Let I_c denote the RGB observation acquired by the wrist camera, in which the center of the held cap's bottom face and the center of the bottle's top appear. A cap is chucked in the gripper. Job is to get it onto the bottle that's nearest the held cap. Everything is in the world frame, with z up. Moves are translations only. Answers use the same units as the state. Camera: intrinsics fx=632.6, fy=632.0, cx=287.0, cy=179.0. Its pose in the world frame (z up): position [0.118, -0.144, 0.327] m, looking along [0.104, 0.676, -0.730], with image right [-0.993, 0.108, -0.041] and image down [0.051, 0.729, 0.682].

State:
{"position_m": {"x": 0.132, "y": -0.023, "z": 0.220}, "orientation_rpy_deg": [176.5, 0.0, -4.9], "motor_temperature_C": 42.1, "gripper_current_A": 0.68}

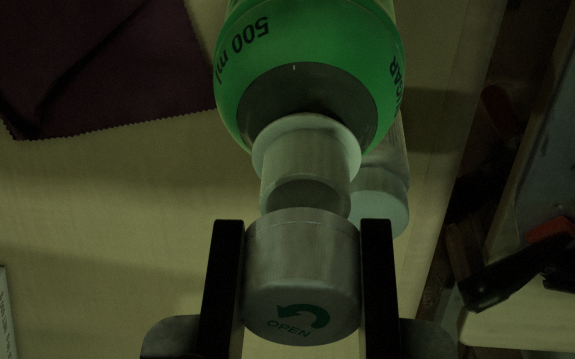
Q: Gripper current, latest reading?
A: 0.68 A
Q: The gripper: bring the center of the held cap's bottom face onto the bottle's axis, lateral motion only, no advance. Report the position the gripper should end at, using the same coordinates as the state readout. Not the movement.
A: {"x": 0.132, "y": -0.021, "z": 0.220}
